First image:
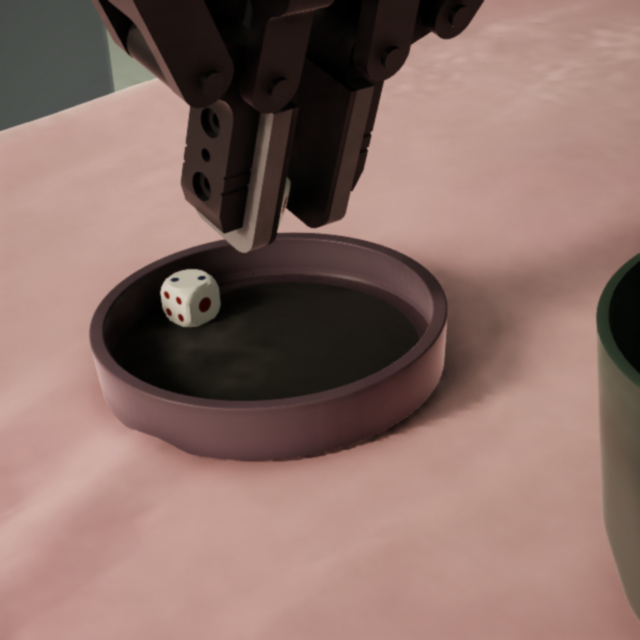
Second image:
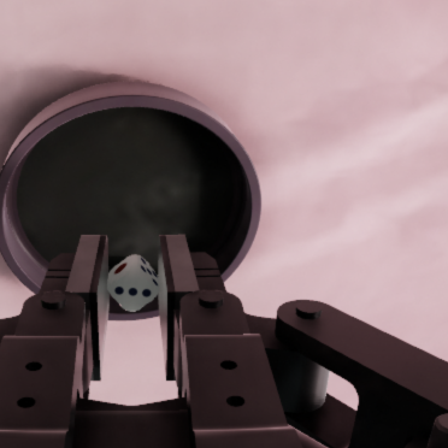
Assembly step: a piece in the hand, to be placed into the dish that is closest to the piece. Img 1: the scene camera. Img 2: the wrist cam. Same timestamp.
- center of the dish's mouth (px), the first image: [267, 312]
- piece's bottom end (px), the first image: [257, 218]
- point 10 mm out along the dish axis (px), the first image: [264, 274]
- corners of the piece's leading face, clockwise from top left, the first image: [240, 200], [285, 212], [275, 237], [229, 224]
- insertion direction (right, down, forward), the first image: [0.07, 0.87, 0.49]
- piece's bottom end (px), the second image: [133, 274]
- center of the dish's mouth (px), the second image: [128, 222]
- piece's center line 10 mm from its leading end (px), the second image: [132, 290]
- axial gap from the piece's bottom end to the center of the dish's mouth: 23.8 mm
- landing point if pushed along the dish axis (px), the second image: [127, 224]
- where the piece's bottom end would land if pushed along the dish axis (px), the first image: [266, 310]
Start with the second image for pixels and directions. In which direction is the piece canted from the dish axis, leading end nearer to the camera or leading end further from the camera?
further
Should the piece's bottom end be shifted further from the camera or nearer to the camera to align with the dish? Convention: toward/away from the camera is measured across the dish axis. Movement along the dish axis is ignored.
nearer
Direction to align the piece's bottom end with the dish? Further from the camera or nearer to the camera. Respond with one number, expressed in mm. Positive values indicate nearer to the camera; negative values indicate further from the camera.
+0.8
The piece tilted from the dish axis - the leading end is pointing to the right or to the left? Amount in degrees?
right, 3.9°
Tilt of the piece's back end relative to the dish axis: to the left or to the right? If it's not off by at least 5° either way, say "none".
none
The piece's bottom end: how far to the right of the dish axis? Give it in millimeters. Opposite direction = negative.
-0.3
